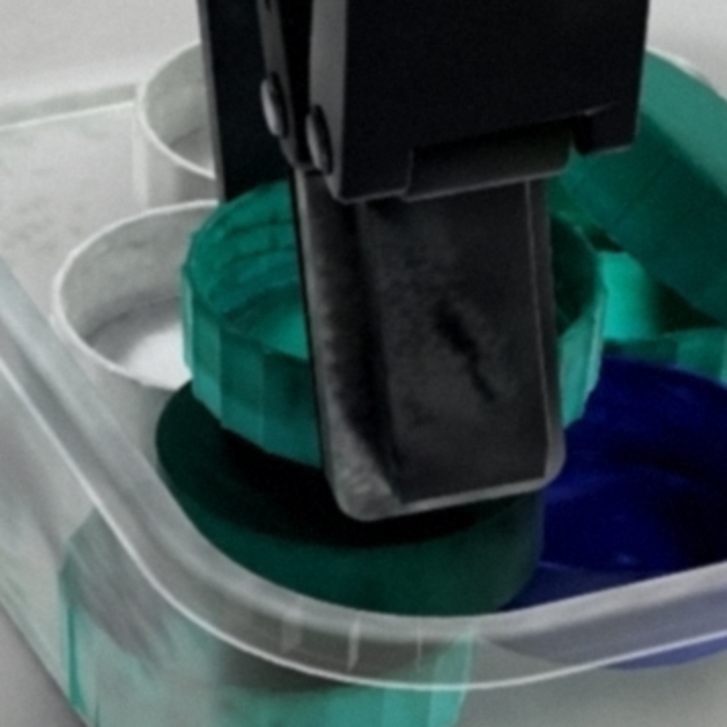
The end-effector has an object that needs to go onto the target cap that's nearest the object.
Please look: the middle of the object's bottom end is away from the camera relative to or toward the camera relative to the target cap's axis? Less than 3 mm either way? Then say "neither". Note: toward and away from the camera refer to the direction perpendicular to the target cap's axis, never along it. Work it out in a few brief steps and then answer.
Lower end at (390, 375), target cap at (350, 437)
Gap along the axis ≈ 4.1 mm
Pushed straight on, it lands at (388, 410)
Its miss has a component of 28.3 px away from the camera
Scale that way ≈ 5.6 px/mm
Offset = 28.3 / 5.6 = 5.1 mm
Answer: away
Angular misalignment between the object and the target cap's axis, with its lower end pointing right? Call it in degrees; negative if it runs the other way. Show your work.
Lower end at (390, 375)
10 mm back along its center line: (394, 285)
If it were straight, that would be at (394, 286)
The difference has a component of 0.4 px right
At about 10.47 px/mm, that's 0.4 / 10.47 = 0.0 mm
Its top leans asin(0.0 / 10) = 0° that way
Answer: 0
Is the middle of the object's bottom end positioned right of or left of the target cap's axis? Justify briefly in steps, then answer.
Lower end at (390, 375), target cap at (350, 437)
Gap along the axis ≈ 4.1 mm
Pushed straight on, it lands at (388, 410)
Its miss has a component of 36.4 px right
Scale that way ≈ 10.38 px/mm
Offset = 36.4 / 10.38 = 3.5 mm
Answer: right
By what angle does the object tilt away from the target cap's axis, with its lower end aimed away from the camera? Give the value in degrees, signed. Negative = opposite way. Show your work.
If it were straight, the object would be seen about 58° from end-on
It's seen about 59° from end-on
Its top leans 59 - 58 = 1° away from the camera, so its lower end points toward the camera
Answer: -1
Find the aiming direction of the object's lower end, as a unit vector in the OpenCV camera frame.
[-0.05, 0.88, 0.47]
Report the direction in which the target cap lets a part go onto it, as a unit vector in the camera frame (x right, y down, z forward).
[-0.04, 0.88, 0.48]
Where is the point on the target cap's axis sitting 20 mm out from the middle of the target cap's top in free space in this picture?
(358, 258)
